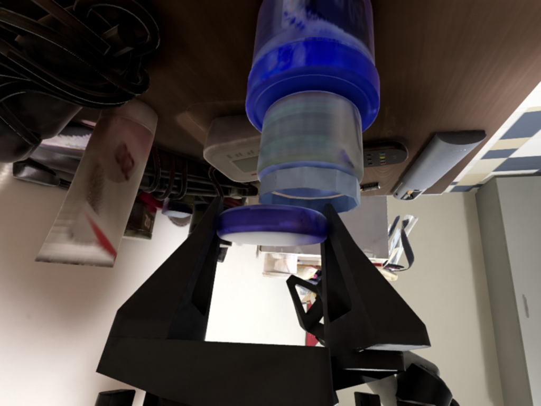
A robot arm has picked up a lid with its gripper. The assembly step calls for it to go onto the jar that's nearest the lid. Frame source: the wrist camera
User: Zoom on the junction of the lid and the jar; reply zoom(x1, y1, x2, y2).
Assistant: zoom(150, 80, 410, 340)
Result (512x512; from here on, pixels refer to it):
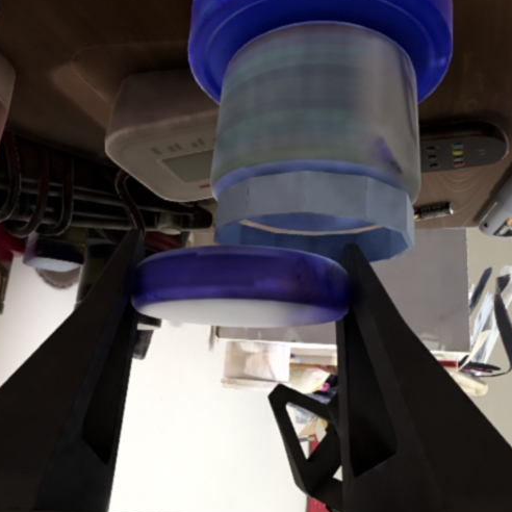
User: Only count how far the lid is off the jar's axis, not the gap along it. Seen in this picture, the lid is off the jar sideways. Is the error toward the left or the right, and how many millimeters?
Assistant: Toward the left, 18.0 mm
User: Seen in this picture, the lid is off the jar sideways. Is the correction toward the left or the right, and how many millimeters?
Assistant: Toward the right, 18.0 mm
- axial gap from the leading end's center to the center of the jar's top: 6.6 mm
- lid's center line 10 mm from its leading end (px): (241, 304)
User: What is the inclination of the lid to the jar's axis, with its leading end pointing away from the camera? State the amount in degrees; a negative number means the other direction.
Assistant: 1
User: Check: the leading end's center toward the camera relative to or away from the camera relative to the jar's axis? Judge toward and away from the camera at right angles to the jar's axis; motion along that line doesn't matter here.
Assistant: away
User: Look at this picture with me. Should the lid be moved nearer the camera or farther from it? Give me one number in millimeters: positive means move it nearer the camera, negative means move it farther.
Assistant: +7.4 mm
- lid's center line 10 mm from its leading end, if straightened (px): (240, 304)
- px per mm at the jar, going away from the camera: 1.0
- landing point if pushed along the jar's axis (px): (245, 247)
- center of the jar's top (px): (309, 244)
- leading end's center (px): (243, 269)
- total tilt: 2 degrees
